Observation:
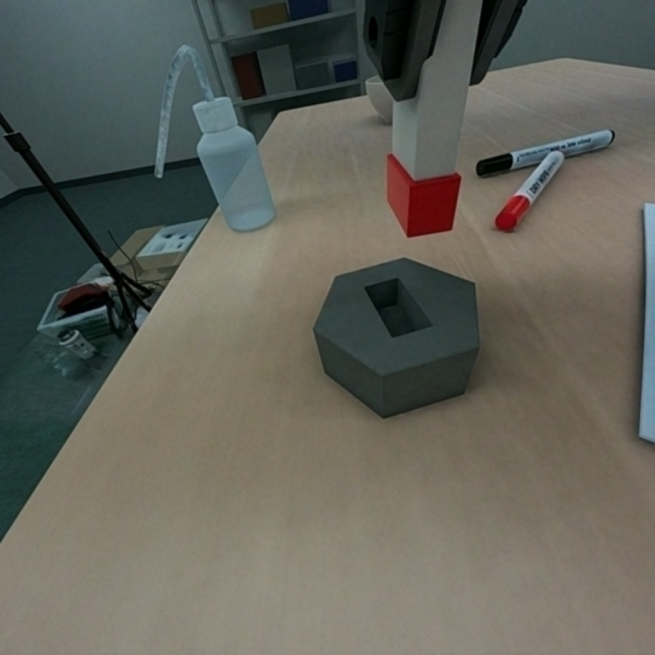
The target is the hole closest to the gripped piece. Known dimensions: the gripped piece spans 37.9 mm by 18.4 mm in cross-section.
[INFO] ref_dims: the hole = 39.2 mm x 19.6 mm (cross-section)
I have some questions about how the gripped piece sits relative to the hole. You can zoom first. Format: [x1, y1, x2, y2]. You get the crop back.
[255, 30, 655, 430]
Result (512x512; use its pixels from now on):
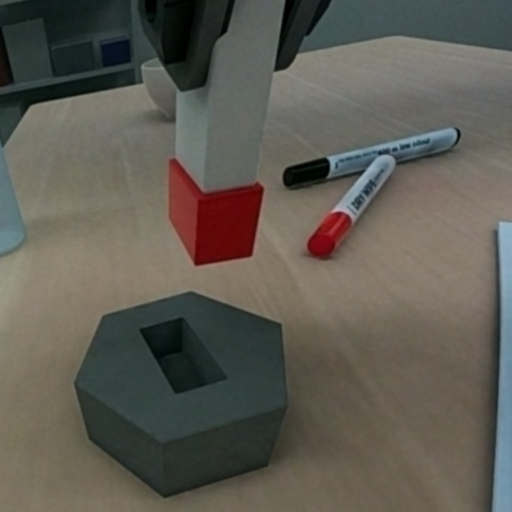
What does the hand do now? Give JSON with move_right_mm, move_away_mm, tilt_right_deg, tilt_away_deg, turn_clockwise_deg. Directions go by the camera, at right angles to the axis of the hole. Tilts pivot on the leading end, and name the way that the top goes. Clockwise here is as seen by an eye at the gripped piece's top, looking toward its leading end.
{"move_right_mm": -7.7, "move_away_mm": -21.7, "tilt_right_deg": -1, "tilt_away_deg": 0, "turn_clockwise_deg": -9}
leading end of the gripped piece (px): (206, 236)
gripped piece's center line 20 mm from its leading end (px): (211, 174)
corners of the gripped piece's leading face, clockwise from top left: (168, 219), (215, 210), (253, 257), (194, 267)
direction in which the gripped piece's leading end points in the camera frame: [0.14, 0.69, 0.71]
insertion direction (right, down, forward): [0.15, 0.69, 0.71]
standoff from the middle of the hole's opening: 34.7 mm
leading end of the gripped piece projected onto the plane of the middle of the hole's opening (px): (200, 317)
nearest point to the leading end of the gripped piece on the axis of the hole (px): (180, 269)
